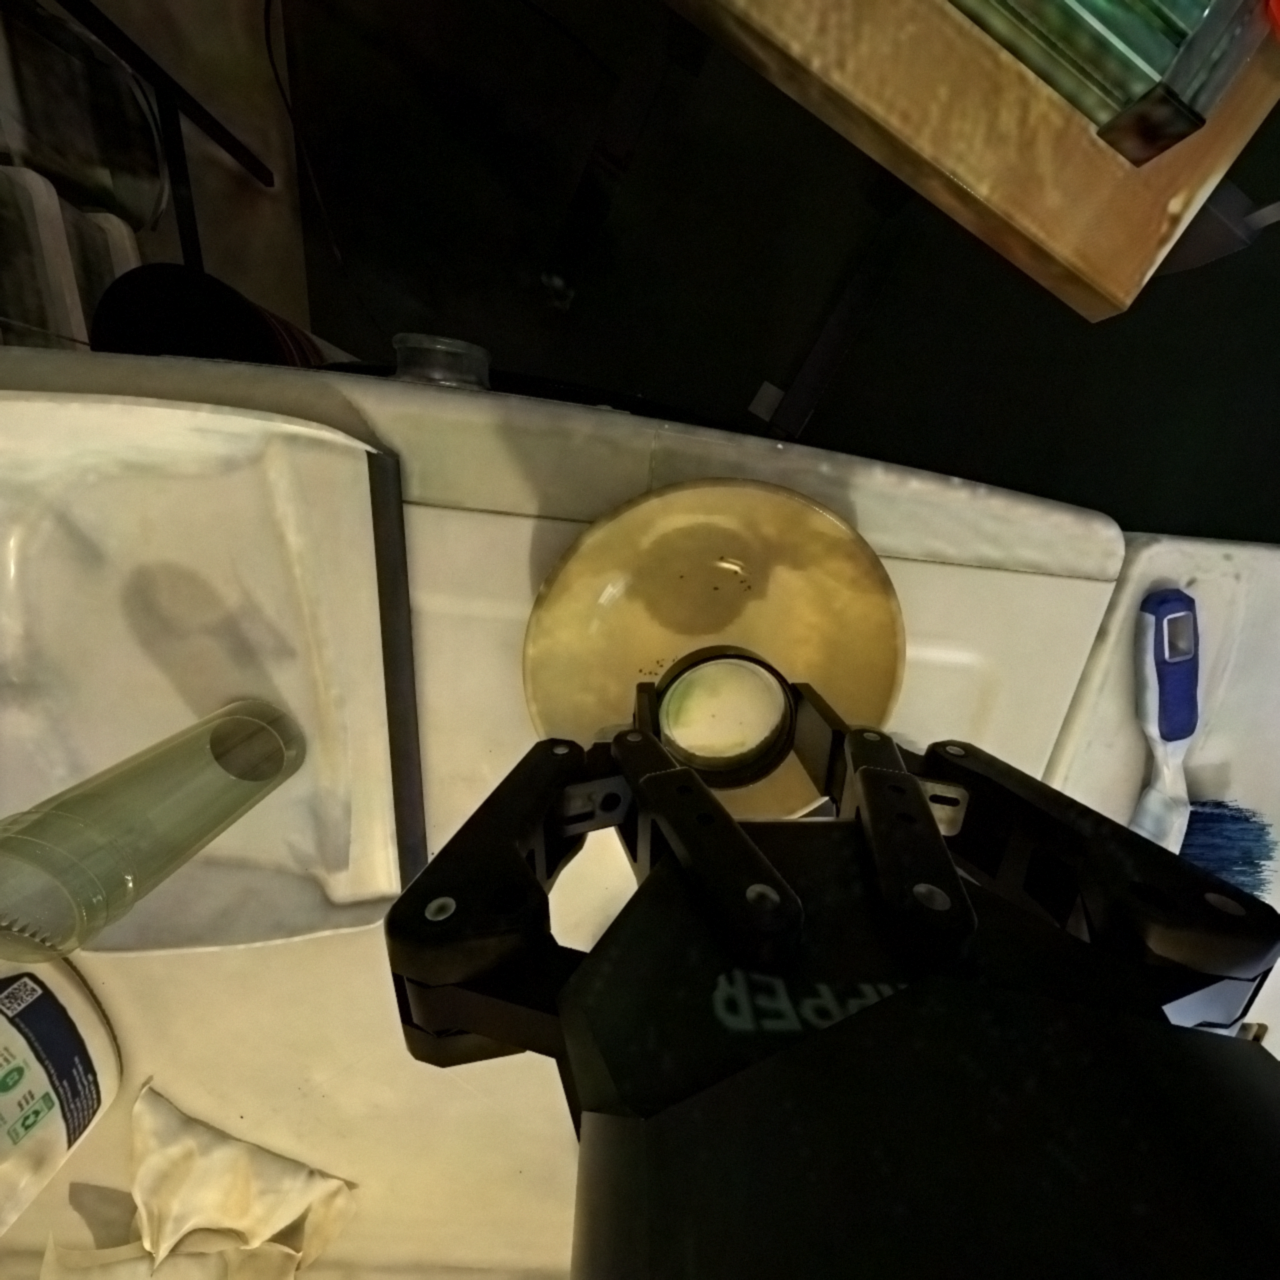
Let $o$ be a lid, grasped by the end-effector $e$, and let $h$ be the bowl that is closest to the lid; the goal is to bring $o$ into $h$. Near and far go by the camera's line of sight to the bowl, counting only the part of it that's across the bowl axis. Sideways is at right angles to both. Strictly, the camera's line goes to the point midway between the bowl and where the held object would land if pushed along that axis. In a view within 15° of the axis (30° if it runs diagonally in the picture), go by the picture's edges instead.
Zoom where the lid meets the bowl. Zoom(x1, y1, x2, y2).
zoom(350, 460, 1090, 1200)
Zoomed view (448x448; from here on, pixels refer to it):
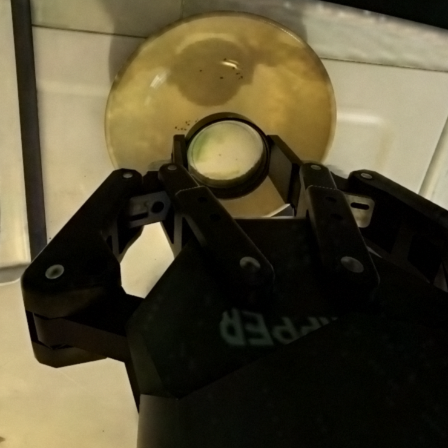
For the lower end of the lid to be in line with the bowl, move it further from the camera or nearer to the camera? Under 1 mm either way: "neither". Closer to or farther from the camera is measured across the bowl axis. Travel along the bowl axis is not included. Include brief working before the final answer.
Leading end at (223, 151), bowl at (220, 131)
Gap along the axis ≈ 10.1 mm
Pushed straight in, it lands at (220, 144)
Its miss has a component of 12.2 px further from the camera
Scale that way ≈ 1.49 px/mm
Offset = 12.2 / 1.49 = 8.2 mm
=> nearer
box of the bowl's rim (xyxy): [109, 15, 331, 226]
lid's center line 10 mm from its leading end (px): (226, 159)
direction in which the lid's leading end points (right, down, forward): [-0.03, -0.27, 0.96]
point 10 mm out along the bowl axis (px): (223, 137)
